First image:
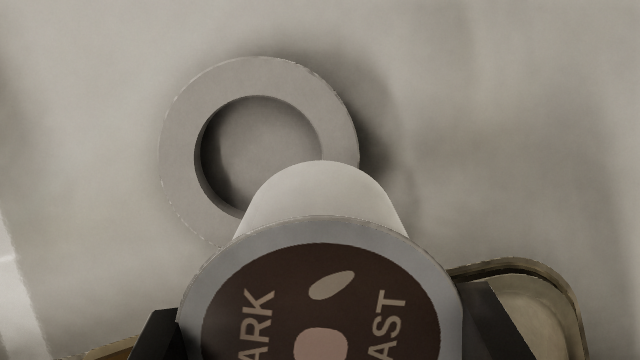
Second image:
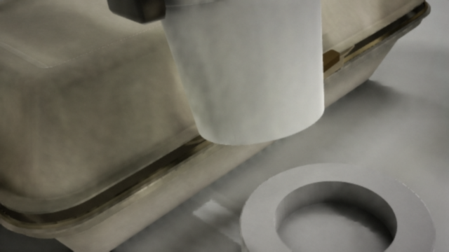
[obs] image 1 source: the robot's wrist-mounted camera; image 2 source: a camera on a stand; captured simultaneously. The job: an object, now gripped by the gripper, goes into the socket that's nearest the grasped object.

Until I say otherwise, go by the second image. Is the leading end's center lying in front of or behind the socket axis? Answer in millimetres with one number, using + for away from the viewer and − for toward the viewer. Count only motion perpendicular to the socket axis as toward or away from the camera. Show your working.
Leading end at (260, 117), socket at (334, 219)
Gap along the axis ≈ 41.7 mm
Pushed straight in, it lands at (267, 224)
Its miss has a component of 5.4 px toward the viewer
Scale that way ≈ 2.1 px/mm
Offset = 5.4 / 2.1 = 2.6 mm
Answer: -2.6
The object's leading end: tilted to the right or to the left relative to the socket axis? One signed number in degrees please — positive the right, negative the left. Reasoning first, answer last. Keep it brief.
Leading end at (260, 117)
30 mm back along its center line: (241, 15)
If it were straight, that would be at (254, 19)
The difference has a component of 14.6 px to the left
At about 3.78 px/mm, that's 14.6 / 3.78 = 3.9 mm
Its tail end leans asin(3.9 / 30) = 7° that way, so its leading end points to the right
Answer: +7
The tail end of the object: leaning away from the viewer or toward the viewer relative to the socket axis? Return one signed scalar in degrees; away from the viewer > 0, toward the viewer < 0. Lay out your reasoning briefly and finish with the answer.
If it were straight, the object would be seen about 58° from end-on
It's seen about 69° from end-on
Its tail end leans 69 - 58 = 11° away from the viewer, so its leading end points toward the viewer
Answer: +11
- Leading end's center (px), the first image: (320, 229)
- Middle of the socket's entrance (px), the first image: (258, 159)
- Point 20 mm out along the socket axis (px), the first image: (250, 171)
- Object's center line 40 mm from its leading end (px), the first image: (320, 333)
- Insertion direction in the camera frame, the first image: [0.00, -0.19, 0.98]
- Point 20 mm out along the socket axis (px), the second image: (335, 171)
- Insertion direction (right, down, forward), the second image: [0.09, 0.84, 0.54]
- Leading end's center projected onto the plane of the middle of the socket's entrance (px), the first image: (320, 193)
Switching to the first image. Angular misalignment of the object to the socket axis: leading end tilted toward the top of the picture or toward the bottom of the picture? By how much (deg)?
Up, 13 deg
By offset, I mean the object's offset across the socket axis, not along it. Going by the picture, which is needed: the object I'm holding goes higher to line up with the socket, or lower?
higher
